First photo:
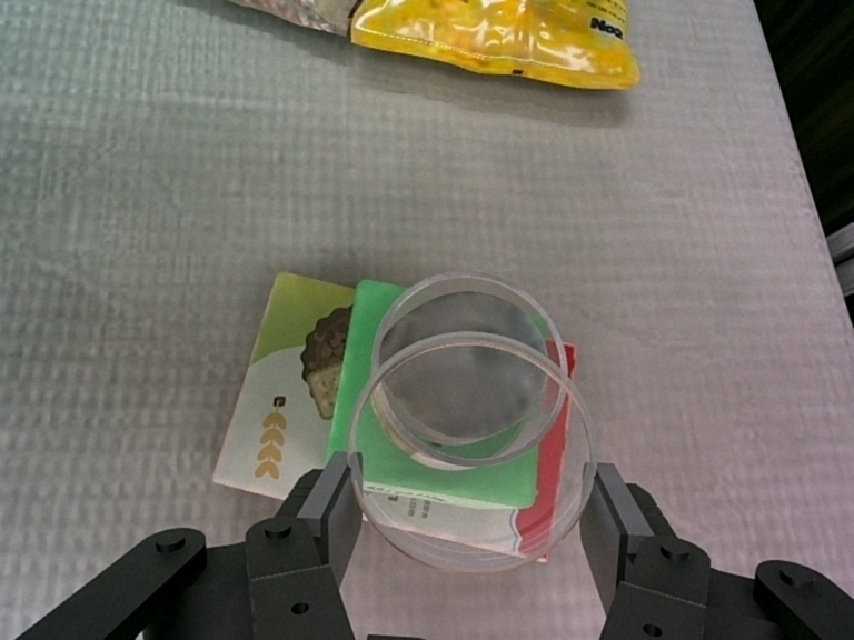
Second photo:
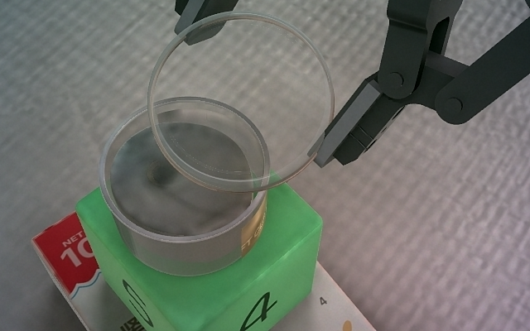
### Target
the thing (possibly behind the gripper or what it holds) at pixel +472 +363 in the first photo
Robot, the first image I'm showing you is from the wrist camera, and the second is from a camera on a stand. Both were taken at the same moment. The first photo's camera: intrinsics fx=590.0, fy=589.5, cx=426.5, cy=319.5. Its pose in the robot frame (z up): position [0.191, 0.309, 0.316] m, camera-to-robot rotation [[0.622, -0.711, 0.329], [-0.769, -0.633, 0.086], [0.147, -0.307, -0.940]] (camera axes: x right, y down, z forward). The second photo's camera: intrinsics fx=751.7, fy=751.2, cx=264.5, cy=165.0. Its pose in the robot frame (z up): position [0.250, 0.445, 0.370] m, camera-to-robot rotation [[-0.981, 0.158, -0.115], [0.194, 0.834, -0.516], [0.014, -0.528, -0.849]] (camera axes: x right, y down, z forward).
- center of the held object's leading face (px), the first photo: [470, 445]
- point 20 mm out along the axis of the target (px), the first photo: [489, 345]
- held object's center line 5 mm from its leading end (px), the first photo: [470, 437]
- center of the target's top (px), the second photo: [184, 163]
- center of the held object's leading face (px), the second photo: [241, 102]
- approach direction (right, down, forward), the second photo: [-0.01, 0.53, 0.85]
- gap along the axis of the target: 13 mm
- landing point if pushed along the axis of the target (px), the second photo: [241, 124]
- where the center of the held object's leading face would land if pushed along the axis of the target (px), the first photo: [459, 450]

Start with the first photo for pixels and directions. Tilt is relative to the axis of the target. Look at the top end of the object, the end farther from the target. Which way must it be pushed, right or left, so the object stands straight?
Right

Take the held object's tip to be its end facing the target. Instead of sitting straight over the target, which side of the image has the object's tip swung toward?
Right

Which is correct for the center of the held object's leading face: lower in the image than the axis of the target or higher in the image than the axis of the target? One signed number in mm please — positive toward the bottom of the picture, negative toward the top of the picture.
25

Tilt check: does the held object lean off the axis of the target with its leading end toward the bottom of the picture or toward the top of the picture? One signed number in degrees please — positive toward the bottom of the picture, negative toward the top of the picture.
17

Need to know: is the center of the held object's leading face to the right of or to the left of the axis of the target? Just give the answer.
left

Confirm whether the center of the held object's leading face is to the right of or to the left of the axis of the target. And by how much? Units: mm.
left, 4 mm
